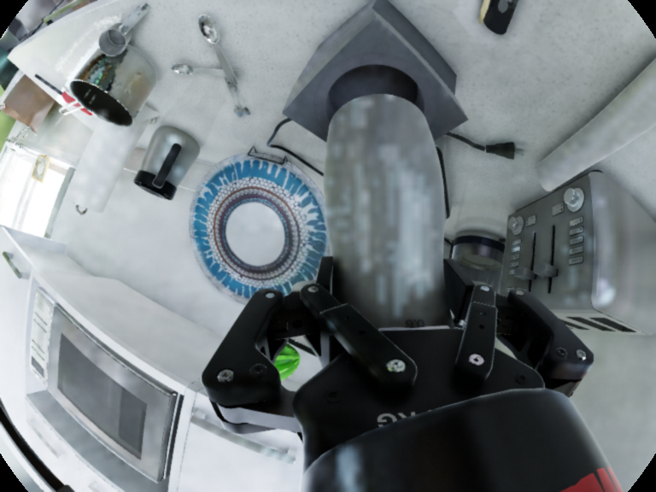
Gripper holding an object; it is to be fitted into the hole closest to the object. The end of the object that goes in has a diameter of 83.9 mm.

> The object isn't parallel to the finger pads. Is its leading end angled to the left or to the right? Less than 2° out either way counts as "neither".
neither
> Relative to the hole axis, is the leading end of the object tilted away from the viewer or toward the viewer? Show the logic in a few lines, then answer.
If it were straight, the object would be seen about 35° from end-on
It's seen about 46° from end-on
Its rear end leans 46 - 35 = 11° away from the viewer, so its leading end points toward the viewer
So: Toward
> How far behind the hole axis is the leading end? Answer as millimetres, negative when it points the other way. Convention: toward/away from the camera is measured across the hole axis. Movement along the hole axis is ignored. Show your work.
Leading end at (378, 129), hole at (375, 109)
Gap along the axis ≈ 23.2 mm
Pushed straight in, it lands at (376, 114)
Its miss has a component of 5.8 px away from the viewer
Scale that way ≈ 0.95 px/mm
Offset = 5.8 / 0.95 = 6.1 mm
So: 6.1
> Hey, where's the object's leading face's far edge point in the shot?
(381, 157)
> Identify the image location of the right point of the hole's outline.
(424, 106)
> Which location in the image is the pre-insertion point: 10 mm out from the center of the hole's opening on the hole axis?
(376, 115)
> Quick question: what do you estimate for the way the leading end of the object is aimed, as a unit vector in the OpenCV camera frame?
[0.03, -0.94, 0.33]
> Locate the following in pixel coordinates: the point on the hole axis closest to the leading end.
(377, 123)
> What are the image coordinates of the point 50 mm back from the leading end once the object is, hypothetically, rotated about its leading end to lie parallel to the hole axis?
(382, 170)
